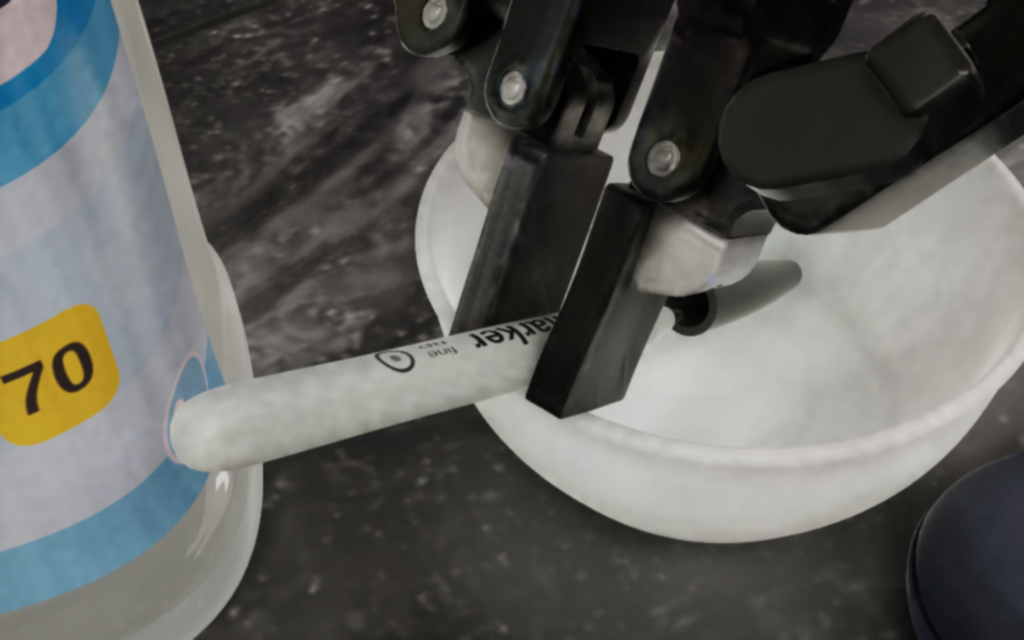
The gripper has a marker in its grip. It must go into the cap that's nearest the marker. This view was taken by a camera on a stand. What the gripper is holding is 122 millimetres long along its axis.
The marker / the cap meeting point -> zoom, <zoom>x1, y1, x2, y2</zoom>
<zoom>620, 260, 740, 380</zoom>
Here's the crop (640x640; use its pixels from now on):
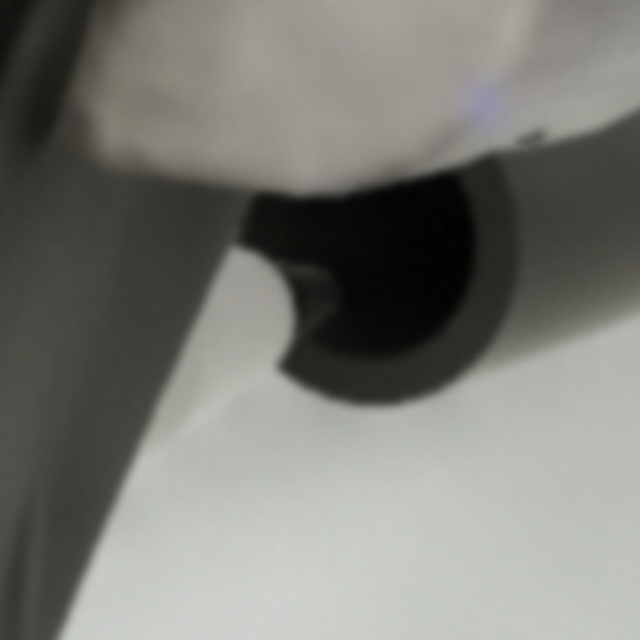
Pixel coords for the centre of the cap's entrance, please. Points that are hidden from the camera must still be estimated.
(362, 234)
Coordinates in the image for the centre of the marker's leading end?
(328, 290)
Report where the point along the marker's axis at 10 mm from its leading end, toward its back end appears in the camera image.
(197, 323)
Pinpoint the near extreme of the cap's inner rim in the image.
(470, 201)
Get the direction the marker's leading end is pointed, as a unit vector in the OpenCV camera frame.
[0.59, -0.12, 0.80]
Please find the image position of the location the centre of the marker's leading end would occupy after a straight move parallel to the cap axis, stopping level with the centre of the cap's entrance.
(339, 287)
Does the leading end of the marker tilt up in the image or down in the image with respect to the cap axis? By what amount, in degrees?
Down, 2 degrees
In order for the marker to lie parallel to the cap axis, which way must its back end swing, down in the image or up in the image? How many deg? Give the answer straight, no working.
Down, 2 degrees
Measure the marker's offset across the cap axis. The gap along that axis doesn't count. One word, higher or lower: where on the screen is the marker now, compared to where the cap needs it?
lower
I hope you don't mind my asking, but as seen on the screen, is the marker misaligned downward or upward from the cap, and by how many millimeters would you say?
Downward, 1.6 mm
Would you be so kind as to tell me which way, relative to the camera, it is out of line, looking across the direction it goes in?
Away from the camera
